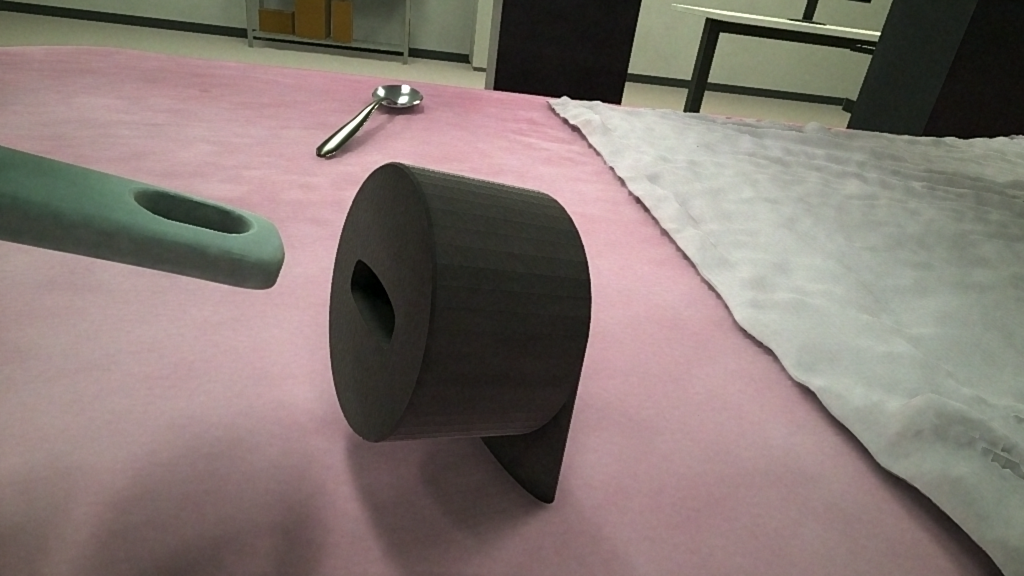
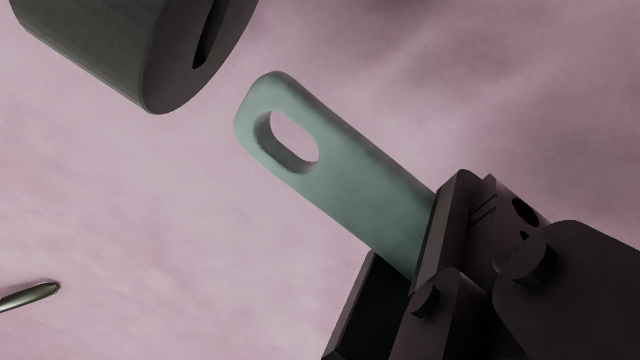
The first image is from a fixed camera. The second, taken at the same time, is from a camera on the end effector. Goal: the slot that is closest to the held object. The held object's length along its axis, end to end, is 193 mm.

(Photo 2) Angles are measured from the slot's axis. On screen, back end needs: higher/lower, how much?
Higher, 3.9°
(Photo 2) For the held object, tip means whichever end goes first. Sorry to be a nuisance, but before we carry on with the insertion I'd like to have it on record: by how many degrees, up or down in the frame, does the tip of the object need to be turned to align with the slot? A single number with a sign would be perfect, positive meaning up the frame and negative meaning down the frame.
-3.9°
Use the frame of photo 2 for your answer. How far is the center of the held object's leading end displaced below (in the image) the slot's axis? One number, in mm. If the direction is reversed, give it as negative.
9.8
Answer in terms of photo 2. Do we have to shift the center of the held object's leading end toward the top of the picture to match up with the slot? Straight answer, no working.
yes
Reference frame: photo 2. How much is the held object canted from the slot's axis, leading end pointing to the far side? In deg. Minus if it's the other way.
7.8
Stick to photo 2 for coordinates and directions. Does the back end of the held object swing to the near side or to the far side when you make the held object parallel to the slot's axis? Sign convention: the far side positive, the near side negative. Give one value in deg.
7.8
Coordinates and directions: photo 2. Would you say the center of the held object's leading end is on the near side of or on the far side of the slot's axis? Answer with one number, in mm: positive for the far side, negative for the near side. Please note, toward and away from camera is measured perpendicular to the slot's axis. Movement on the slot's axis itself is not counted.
3.0
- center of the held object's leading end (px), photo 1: (277, 253)
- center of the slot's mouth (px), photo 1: (371, 300)
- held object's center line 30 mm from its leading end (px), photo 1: (68, 203)
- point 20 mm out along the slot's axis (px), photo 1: (248, 291)
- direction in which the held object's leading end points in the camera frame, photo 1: [0.77, 0.21, 0.60]
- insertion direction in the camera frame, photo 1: [0.83, 0.08, 0.55]
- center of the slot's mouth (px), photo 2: (212, 25)
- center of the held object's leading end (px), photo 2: (246, 100)
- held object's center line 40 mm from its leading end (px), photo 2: (381, 207)
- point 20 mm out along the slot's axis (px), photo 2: (287, 76)
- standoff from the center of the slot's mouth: 14.5 mm
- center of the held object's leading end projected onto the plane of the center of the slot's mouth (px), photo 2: (193, 65)
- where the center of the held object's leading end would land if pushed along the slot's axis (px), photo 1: (359, 262)
